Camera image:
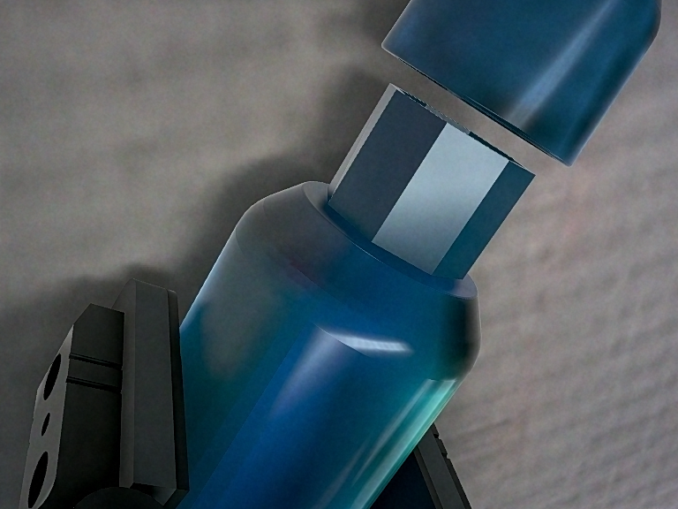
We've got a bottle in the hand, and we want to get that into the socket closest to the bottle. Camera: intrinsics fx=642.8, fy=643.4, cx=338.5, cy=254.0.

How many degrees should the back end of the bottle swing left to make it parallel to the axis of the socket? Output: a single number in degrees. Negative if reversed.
+1
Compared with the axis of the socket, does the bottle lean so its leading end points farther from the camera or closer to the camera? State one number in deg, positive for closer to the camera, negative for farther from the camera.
0
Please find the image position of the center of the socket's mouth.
(474, 107)
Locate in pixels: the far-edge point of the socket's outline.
(474, 107)
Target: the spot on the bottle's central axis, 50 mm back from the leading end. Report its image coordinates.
(283, 405)
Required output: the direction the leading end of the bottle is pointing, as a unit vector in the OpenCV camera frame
[0.50, -0.82, -0.28]
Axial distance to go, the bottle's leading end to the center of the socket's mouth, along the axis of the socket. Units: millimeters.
3.1 mm
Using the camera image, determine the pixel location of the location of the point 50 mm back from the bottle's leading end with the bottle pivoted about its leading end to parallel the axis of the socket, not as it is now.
(278, 401)
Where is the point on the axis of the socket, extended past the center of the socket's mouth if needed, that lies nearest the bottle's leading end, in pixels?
(460, 127)
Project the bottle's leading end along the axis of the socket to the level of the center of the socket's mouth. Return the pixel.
(474, 107)
